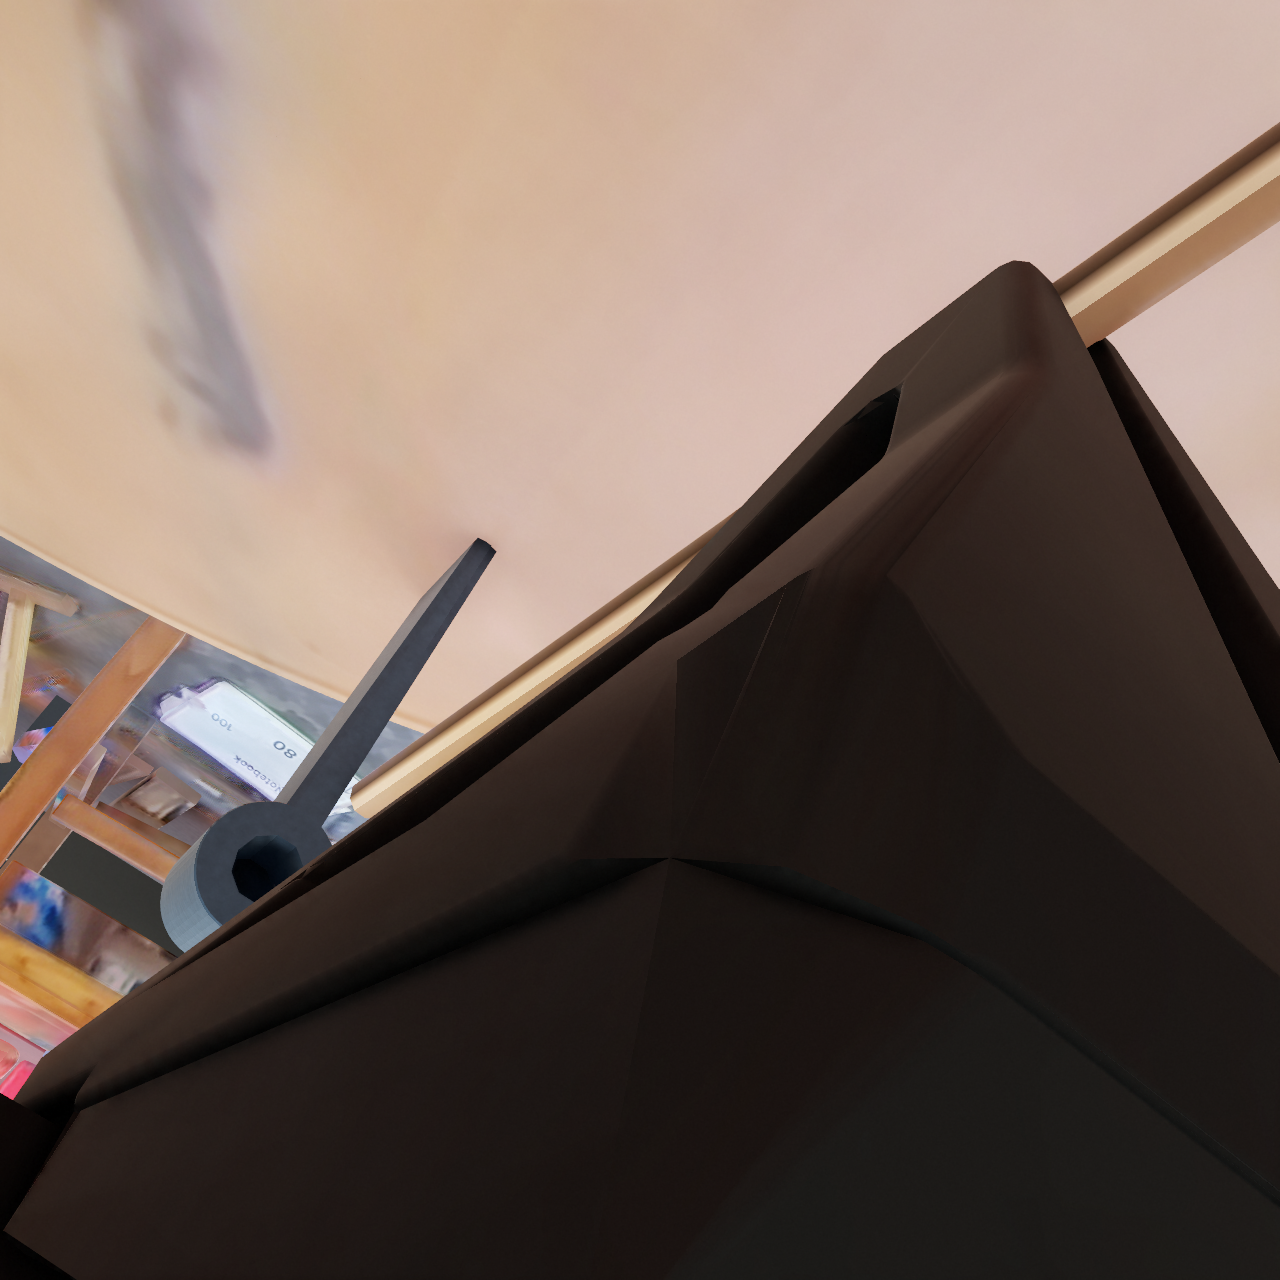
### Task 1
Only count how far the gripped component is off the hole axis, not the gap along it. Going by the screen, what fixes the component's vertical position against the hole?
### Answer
Bring it lower
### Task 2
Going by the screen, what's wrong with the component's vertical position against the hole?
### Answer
It's high
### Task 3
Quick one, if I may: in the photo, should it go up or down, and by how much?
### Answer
Down, 5.6 mm
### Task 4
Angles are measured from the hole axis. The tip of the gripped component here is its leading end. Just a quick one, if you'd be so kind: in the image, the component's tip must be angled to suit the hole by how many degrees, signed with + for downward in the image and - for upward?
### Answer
-5°
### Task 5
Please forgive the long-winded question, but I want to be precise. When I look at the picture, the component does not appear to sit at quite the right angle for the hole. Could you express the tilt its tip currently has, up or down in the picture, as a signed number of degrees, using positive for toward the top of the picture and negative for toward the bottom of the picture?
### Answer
-5°
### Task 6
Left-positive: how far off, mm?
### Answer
-7.0 mm
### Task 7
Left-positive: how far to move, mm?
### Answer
7.0 mm
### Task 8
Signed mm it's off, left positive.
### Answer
-7.0 mm
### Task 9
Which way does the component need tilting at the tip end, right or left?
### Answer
Right
